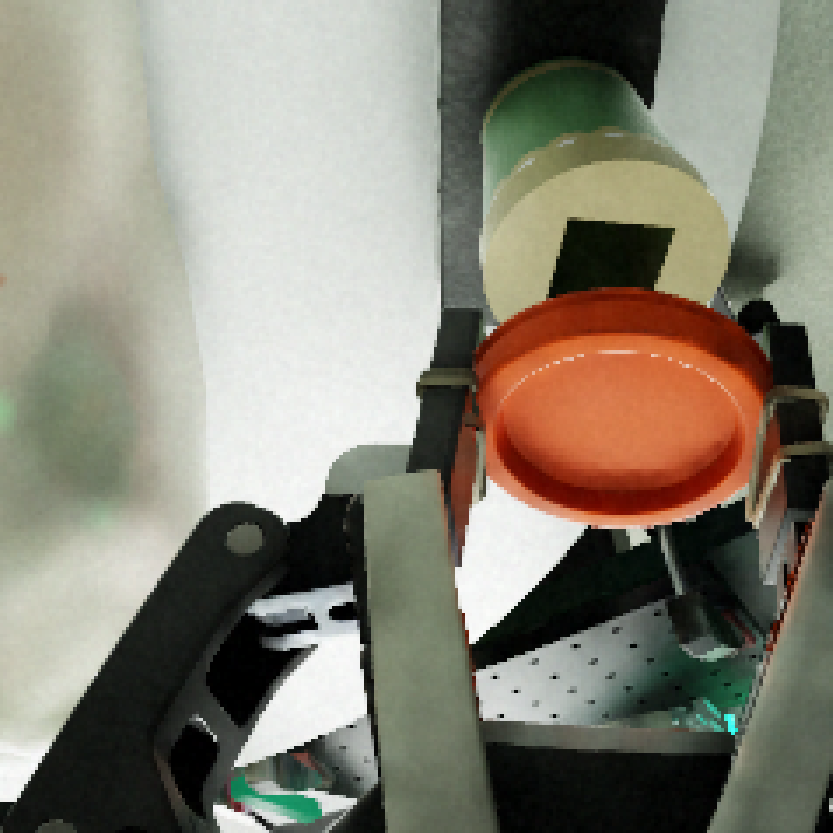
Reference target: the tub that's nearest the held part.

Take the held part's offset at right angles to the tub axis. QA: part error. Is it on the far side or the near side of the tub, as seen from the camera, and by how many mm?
Far side, 3.6 mm
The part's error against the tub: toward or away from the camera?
Away
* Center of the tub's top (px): x=609, y=267
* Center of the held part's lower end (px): x=620, y=406
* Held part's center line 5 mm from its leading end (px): x=619, y=429
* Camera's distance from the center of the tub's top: 17.5 cm
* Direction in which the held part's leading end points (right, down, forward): [0.06, -0.67, 0.74]
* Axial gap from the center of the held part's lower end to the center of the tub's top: 29.6 mm
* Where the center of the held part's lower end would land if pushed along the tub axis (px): x=585, y=291
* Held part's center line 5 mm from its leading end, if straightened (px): x=627, y=428
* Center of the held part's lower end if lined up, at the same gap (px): x=649, y=381
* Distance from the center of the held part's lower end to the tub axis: 6.8 mm
